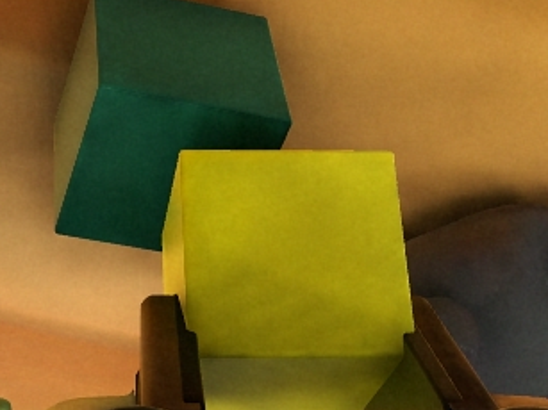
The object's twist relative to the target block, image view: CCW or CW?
CCW
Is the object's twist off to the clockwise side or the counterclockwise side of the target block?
counterclockwise
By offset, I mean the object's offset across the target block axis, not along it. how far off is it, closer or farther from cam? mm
closer, 0.8 mm
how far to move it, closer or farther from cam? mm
farther, 0.8 mm
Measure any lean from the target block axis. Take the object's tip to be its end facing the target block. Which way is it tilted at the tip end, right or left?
right
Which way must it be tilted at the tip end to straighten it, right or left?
left
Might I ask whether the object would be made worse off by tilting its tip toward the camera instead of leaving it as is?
Yes
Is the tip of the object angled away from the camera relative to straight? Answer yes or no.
no
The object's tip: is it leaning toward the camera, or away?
toward
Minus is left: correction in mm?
-14.2 mm
